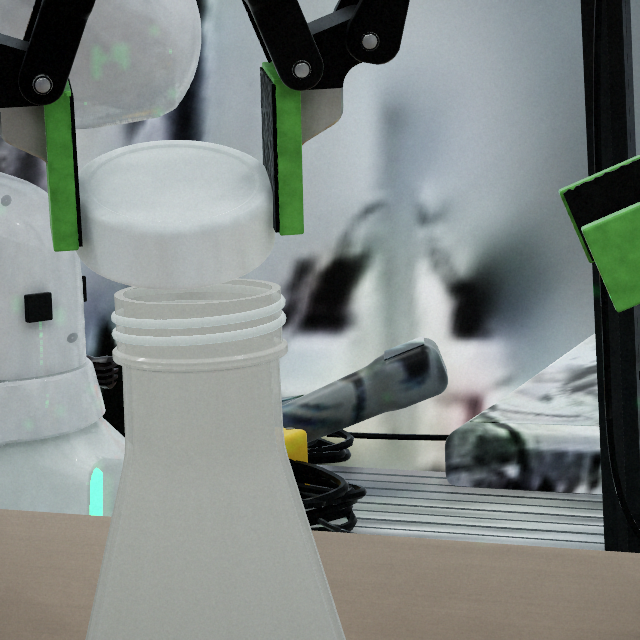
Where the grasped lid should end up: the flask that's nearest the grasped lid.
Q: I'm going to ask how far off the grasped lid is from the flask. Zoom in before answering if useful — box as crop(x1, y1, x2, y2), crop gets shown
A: crop(10, 90, 370, 450)
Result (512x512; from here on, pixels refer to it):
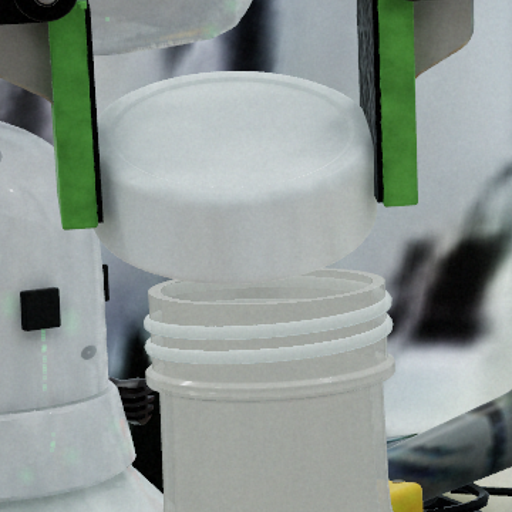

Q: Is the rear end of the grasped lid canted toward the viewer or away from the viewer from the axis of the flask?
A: toward

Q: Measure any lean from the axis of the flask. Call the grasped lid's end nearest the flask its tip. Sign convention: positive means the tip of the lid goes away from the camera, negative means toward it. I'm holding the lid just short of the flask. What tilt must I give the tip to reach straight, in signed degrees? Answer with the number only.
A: -21

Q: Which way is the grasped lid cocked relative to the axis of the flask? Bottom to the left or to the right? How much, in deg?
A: left, 1 degree
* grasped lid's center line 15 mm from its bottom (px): (232, 146)
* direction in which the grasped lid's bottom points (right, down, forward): [-0.01, 0.86, 0.51]
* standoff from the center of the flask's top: 13.4 mm
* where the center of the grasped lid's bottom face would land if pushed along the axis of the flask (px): (237, 286)
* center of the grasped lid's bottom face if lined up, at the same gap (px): (261, 216)
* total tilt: 21 degrees
